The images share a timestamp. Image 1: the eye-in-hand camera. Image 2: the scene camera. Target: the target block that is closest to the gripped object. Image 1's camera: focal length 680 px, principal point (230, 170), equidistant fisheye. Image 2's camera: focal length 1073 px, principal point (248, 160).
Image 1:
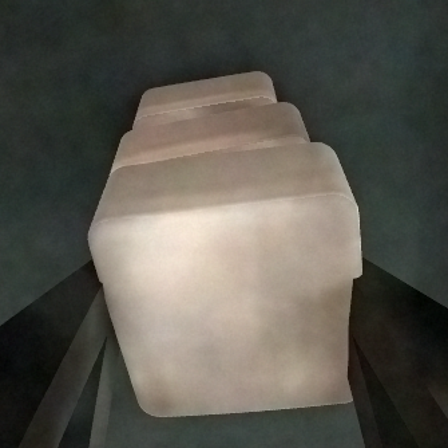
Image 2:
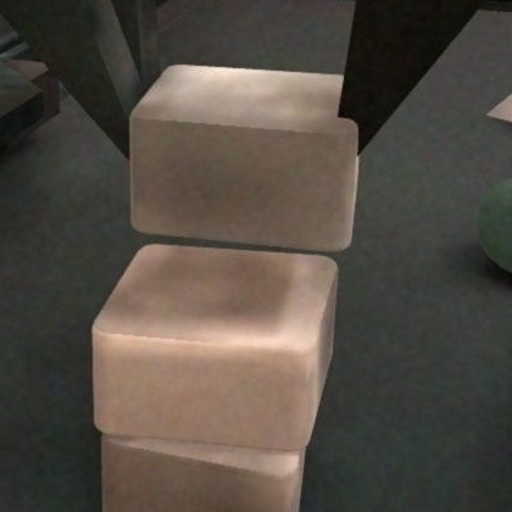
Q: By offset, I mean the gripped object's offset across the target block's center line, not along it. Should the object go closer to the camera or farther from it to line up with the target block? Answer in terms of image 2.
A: Closer

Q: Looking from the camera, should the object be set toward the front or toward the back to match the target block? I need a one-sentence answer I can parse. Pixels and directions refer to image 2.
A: It should be set toward the front.

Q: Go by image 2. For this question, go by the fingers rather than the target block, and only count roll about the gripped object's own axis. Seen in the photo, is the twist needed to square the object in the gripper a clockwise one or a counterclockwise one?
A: It's a clockwise twist.

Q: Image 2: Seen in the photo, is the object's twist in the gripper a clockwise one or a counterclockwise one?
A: It's a counterclockwise twist.

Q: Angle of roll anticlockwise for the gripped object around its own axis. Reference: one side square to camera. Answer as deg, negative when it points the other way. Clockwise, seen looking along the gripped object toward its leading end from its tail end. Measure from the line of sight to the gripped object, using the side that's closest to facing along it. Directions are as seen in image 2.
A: -6.7

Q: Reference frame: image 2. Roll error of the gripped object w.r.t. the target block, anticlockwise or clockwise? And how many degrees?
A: clockwise, 0.6°

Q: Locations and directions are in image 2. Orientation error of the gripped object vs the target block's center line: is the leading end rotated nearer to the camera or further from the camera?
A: nearer

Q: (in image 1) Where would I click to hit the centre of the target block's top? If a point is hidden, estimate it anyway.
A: (219, 238)

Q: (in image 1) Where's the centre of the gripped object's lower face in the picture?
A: (235, 254)

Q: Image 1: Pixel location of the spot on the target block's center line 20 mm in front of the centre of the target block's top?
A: (220, 295)

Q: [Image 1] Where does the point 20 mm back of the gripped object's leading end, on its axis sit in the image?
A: (237, 318)

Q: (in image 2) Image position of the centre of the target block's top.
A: (223, 287)

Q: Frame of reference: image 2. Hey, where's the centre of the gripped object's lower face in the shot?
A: (248, 205)

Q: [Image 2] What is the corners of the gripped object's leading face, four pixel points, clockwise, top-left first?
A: (166, 164), (357, 178), (350, 255), (119, 236)

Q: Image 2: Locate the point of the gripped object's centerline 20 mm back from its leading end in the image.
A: (251, 102)

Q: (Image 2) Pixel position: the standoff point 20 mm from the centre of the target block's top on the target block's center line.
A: (226, 189)

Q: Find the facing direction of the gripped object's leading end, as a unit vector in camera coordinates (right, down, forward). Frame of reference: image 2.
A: [-0.03, 0.95, 0.31]

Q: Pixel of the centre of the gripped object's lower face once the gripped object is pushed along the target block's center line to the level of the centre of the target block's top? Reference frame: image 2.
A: (245, 277)

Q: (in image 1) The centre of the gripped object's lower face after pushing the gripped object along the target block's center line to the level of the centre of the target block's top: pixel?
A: (232, 215)

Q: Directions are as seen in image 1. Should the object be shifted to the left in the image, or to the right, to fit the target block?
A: It should be shifted to the left.

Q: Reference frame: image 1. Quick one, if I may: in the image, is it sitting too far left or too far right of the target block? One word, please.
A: right

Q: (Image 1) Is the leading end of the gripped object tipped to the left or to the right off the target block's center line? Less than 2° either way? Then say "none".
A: none
